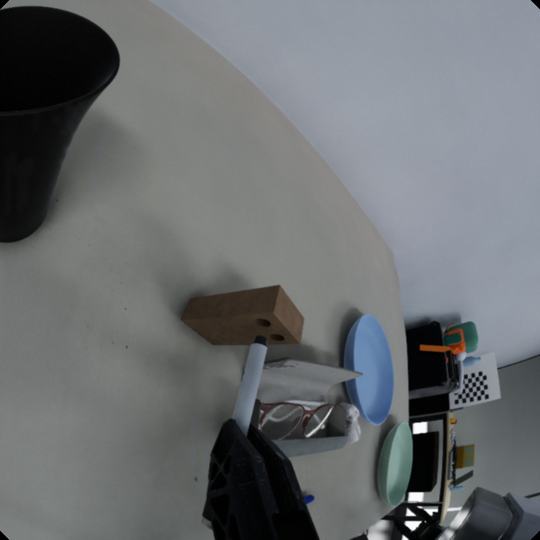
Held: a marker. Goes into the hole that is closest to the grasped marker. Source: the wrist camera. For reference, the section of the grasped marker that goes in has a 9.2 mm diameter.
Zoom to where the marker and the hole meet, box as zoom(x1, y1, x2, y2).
zoom(200, 280, 310, 390)
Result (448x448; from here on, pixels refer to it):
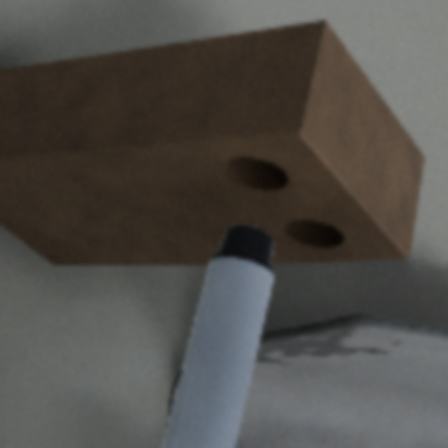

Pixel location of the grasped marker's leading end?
(250, 233)

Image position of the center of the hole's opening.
(255, 174)

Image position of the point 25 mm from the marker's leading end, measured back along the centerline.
(210, 399)

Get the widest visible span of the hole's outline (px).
66 px

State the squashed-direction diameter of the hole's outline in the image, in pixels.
30 px

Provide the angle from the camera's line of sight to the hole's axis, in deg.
63°

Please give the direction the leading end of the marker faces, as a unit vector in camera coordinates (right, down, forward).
[0.20, -0.77, 0.61]

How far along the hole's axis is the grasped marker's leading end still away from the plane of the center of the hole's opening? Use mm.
13.0 mm

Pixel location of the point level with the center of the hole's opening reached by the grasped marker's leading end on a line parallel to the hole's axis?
(269, 156)

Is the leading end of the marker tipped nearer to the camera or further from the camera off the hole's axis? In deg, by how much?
Nearer, 1°

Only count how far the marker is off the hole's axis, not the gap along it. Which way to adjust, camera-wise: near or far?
Far.

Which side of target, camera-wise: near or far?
Near.
